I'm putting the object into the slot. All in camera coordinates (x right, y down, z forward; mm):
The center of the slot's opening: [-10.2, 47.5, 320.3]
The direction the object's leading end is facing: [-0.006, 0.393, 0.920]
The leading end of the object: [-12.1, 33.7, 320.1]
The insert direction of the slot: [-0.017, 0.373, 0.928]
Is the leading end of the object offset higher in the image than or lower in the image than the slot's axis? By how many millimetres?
higher, 13 mm
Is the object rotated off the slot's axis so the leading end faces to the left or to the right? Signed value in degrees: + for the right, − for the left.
1
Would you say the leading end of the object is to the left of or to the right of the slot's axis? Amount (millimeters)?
left, 2 mm
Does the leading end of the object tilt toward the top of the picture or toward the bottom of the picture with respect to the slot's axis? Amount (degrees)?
down, 1°
